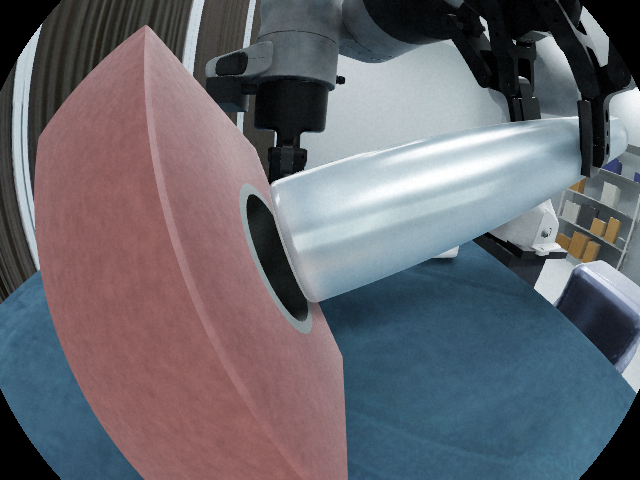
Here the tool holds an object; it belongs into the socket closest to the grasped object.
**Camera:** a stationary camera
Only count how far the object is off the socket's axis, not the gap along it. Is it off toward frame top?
Yes

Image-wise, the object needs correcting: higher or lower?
Lower

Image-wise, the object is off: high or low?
High

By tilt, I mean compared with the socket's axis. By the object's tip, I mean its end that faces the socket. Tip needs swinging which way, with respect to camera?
Away from the camera.

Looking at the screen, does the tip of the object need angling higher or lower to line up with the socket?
Lower

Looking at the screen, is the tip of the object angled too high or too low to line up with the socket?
Too high

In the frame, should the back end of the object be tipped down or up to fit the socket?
up
